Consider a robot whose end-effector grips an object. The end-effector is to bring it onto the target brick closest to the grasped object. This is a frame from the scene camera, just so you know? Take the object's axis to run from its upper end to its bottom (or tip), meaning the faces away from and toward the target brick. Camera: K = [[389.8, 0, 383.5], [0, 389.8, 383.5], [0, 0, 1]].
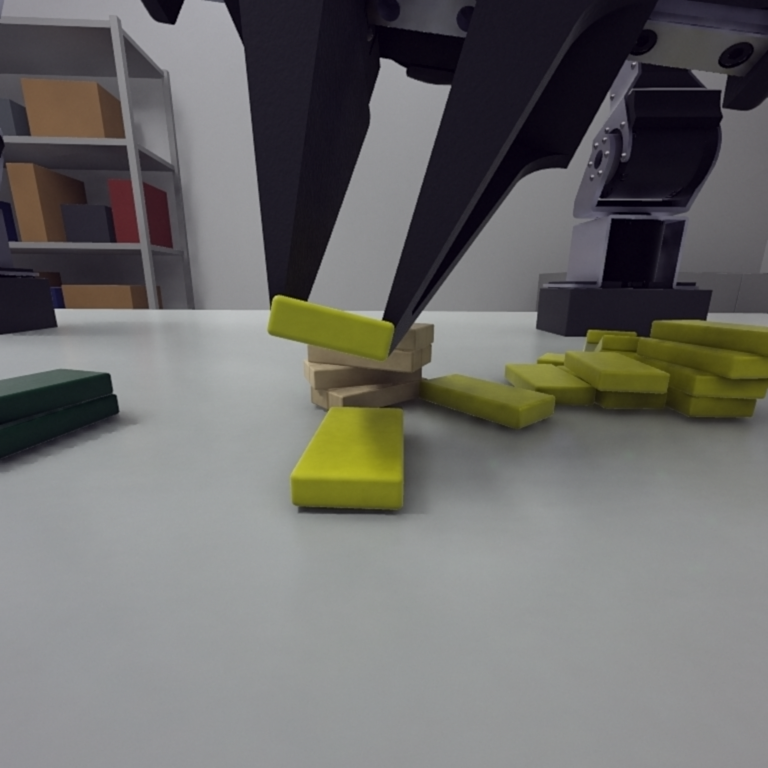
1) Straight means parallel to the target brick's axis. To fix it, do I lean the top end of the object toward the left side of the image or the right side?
Left side
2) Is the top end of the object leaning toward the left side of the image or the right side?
Right side
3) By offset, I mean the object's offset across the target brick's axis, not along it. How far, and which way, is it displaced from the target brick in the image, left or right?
4.8 mm left
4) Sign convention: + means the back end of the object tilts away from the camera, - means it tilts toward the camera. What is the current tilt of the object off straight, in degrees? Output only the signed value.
+5
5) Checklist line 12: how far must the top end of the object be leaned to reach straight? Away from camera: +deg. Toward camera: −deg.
-5°
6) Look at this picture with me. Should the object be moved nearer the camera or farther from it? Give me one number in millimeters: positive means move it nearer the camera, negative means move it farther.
+1.4 mm
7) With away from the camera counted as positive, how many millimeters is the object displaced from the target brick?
1.4 mm
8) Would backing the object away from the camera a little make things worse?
Yes
